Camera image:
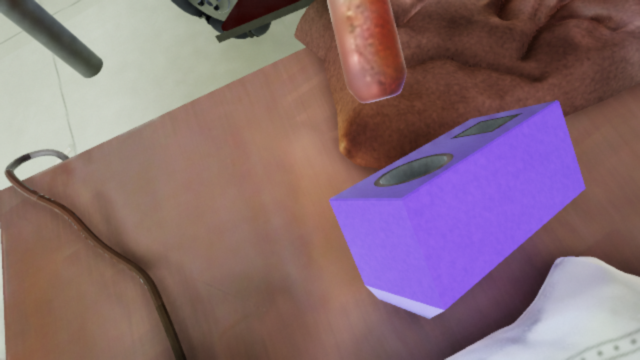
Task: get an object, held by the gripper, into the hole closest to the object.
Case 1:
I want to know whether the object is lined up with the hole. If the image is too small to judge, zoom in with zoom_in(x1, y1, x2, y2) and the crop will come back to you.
zoom_in(290, 0, 520, 230)
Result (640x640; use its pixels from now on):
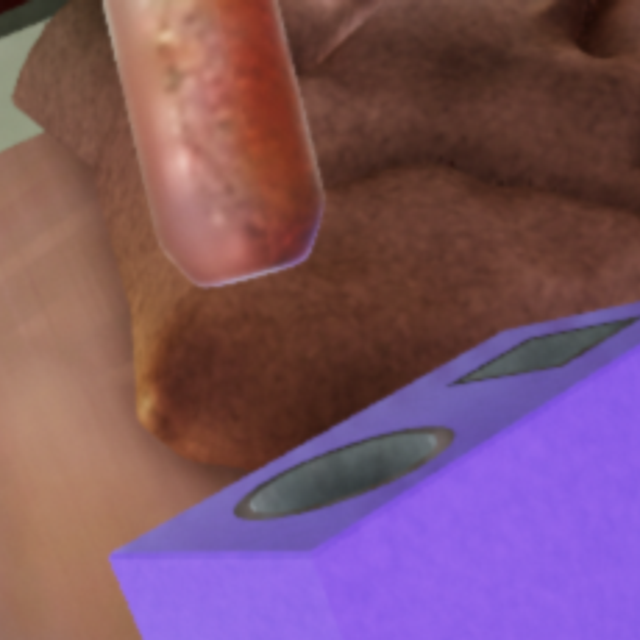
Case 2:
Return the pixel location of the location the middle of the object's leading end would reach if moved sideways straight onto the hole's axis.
[265, 272]
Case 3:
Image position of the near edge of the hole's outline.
[350, 494]
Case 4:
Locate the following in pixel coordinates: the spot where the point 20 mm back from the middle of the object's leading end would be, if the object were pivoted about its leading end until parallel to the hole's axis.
[184, 97]
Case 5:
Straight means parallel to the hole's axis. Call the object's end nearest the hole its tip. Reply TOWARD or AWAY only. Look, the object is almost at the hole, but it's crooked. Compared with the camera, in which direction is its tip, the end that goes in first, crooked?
TOWARD
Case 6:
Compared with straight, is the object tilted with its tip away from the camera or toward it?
It's tilted with its tip toward the camera.
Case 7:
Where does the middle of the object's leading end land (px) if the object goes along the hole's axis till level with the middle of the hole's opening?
[329, 474]
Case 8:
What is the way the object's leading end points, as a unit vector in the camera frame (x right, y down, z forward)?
[0.24, 0.96, 0.10]
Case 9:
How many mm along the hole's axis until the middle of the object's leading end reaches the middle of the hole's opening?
23 mm
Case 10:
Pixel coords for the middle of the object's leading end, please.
[253, 276]
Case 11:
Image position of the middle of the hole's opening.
[341, 471]
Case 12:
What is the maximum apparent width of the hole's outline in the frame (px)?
198 px
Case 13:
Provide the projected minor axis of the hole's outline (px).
44 px
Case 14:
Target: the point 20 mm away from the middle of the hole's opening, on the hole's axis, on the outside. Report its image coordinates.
[276, 302]
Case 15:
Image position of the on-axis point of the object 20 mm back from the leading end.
[210, 91]
